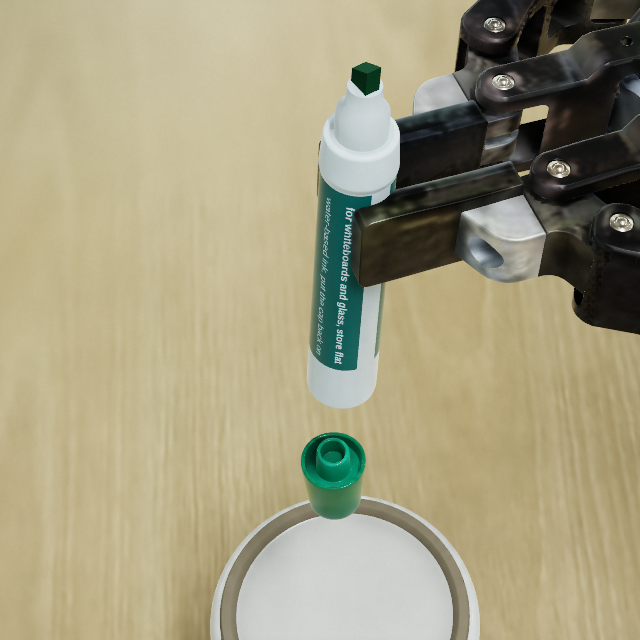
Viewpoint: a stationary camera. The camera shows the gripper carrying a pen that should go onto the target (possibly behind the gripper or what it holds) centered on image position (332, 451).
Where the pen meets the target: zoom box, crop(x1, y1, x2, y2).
crop(260, 280, 480, 500)
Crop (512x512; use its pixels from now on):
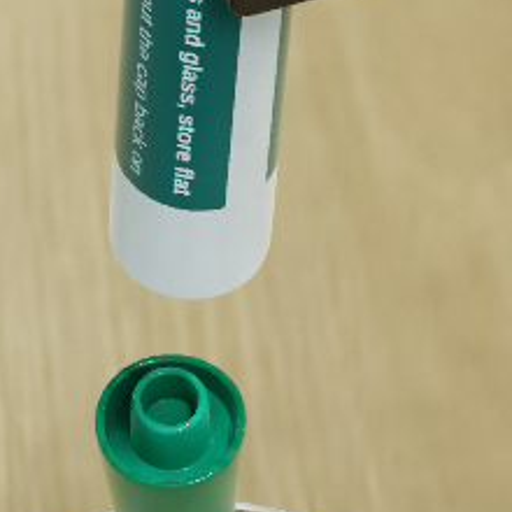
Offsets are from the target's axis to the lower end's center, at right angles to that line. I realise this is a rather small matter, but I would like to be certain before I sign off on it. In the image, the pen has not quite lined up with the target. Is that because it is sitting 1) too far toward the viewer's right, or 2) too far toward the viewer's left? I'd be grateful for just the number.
1
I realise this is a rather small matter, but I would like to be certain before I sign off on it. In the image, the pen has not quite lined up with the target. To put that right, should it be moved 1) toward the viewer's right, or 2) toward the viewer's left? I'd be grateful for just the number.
2
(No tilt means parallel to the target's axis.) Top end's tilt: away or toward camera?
away
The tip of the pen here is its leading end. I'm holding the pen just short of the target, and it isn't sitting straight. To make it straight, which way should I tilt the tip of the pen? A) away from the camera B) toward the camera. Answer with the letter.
A
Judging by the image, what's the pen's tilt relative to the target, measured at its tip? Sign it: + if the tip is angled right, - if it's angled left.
-4°
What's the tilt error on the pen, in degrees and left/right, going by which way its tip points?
4° left
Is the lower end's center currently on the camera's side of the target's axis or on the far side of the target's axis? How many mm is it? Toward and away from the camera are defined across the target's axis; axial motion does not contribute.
far side, 1.1 mm
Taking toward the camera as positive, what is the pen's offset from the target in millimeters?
-1.1 mm
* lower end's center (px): [189, 234]
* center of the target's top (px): [169, 398]
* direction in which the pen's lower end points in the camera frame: [-0.03, 0.59, 0.81]
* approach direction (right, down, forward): [0.03, 0.56, 0.82]
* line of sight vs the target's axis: 29 deg
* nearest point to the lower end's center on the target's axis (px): [163, 243]
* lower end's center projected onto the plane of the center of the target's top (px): [193, 390]
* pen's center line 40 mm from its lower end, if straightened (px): [183, 27]
